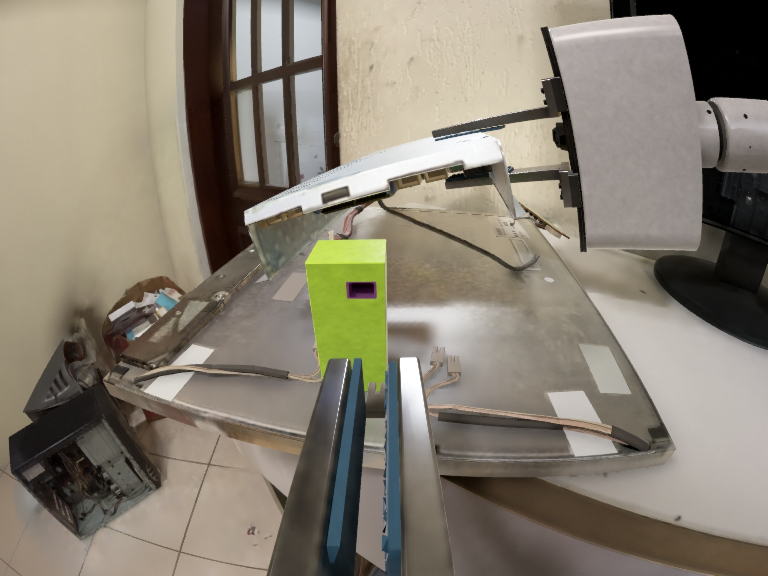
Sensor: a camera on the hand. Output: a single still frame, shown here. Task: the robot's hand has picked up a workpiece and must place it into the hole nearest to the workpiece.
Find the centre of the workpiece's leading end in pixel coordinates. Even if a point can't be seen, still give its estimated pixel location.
[378, 385]
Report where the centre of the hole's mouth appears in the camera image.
[361, 290]
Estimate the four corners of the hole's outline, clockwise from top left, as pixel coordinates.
[348, 283], [373, 283], [374, 297], [349, 297]
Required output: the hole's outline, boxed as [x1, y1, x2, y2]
[348, 283, 374, 297]
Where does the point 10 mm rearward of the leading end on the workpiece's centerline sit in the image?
[376, 407]
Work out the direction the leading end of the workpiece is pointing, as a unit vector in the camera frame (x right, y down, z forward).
[0.04, -0.43, 0.90]
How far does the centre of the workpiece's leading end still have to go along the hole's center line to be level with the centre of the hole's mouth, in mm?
35 mm
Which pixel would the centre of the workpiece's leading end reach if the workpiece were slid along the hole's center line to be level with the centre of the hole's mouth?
[382, 324]
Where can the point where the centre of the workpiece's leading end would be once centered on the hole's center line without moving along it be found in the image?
[351, 347]
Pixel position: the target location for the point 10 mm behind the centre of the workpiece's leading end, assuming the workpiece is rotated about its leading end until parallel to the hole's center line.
[377, 408]
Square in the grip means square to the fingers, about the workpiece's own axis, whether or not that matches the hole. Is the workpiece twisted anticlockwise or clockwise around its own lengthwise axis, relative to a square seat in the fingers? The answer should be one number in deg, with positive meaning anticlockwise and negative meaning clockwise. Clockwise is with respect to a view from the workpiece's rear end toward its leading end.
0
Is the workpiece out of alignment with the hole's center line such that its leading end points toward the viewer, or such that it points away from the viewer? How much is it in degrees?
Away, 3°
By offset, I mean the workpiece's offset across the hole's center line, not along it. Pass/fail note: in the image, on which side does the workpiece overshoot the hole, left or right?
Right
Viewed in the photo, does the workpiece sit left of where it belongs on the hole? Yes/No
No
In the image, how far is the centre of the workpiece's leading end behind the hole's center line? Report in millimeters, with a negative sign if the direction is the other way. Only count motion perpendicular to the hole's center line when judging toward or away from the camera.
14
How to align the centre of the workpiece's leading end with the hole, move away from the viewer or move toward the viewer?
Toward
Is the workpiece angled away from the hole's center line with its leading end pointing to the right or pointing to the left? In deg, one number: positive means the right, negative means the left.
1
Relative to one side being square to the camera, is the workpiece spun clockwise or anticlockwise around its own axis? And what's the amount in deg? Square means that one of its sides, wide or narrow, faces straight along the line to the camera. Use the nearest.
Anticlockwise, 6°
